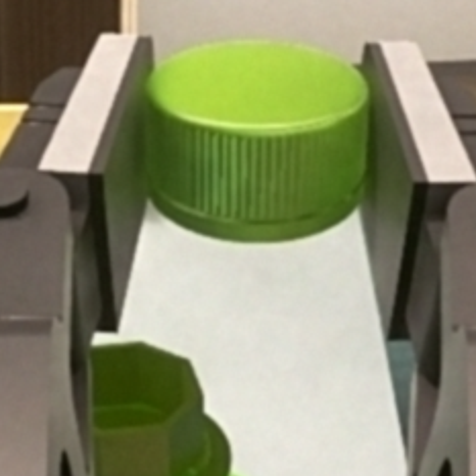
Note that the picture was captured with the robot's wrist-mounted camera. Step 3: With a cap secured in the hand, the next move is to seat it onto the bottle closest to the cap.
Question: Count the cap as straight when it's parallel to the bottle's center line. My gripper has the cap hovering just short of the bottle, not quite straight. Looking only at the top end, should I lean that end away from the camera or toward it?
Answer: Away from the camera.
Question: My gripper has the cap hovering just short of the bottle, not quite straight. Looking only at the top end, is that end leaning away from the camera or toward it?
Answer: Toward the camera.
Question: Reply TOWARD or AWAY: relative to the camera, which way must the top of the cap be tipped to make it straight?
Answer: AWAY
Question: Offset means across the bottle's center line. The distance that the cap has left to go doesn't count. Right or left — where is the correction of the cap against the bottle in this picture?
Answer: Left
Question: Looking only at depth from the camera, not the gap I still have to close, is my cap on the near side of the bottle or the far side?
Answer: It's on the far side.
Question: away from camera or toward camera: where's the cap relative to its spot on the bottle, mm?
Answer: away from camera, 4.4 mm
